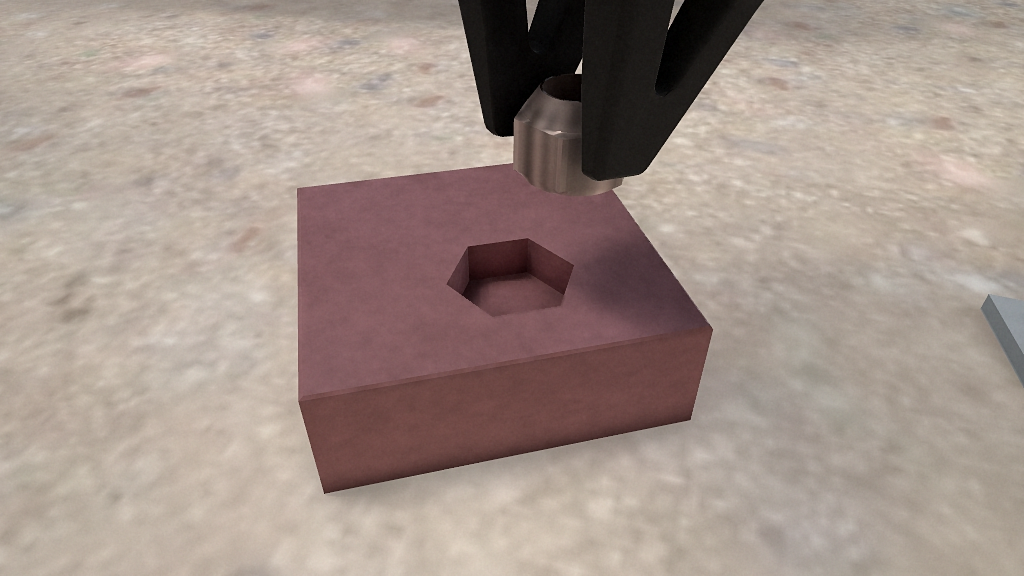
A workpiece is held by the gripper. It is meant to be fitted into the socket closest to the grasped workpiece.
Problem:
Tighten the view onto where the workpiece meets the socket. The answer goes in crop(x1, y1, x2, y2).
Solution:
crop(320, 0, 780, 460)
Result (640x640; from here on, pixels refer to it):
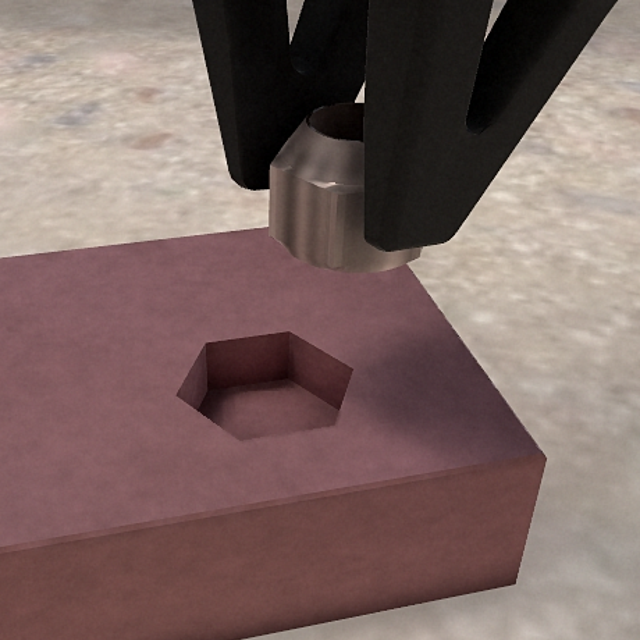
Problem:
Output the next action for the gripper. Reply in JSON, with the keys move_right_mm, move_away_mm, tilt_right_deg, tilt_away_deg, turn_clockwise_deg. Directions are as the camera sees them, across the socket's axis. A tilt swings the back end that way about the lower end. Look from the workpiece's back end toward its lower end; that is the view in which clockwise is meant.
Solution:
{"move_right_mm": -10.9, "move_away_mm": -0.3, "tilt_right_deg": -1, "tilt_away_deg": -1, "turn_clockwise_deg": 0}
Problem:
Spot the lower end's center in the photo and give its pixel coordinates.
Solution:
(351, 237)
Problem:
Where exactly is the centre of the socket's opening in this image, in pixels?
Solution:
(266, 382)
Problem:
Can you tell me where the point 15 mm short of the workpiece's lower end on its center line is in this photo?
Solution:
(359, 125)
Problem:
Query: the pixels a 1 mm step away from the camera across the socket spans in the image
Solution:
4.2
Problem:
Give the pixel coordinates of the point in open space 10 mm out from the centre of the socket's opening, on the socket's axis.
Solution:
(266, 324)
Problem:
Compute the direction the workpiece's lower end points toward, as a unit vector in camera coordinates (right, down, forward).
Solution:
[-0.01, 0.80, 0.61]
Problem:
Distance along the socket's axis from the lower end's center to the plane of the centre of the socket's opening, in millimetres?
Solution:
23.8 mm
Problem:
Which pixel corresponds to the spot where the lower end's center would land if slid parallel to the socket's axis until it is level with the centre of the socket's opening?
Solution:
(341, 383)
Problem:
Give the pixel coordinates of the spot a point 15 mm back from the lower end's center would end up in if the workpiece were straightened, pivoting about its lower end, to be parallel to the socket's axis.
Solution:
(358, 126)
